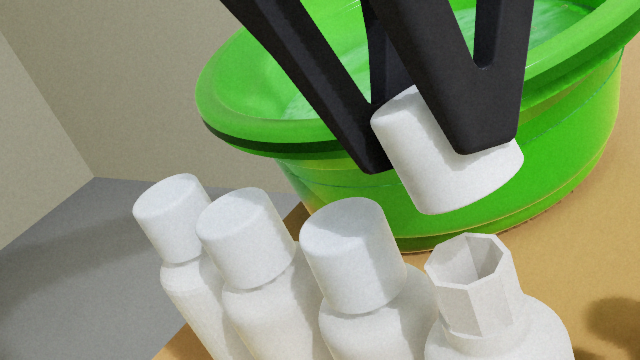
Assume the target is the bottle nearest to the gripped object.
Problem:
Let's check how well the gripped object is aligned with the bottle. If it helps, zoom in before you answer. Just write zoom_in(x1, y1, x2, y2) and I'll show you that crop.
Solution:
zoom_in(340, 50, 620, 330)
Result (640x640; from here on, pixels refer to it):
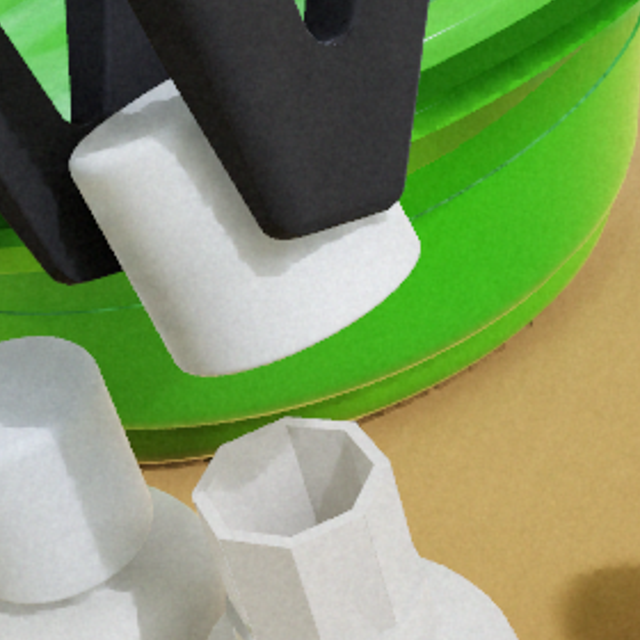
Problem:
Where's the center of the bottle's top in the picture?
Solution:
[287, 479]
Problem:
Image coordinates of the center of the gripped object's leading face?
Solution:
[295, 303]
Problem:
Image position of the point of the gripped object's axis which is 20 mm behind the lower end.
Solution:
[195, 121]
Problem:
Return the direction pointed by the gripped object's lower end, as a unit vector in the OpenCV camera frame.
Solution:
[0.51, 0.84, 0.20]
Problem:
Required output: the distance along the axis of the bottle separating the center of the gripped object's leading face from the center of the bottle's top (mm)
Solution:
19.4 mm
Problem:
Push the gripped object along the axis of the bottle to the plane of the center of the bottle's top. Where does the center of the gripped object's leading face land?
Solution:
[341, 458]
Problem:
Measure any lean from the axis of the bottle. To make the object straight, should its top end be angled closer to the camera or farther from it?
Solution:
It should be angled closer to the camera.
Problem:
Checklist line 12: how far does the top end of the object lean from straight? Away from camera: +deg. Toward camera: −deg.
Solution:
15°
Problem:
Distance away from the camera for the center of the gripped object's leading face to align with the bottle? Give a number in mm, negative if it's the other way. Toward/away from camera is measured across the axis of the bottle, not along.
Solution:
-0.9
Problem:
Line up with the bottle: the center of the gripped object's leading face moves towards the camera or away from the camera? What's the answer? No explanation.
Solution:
towards
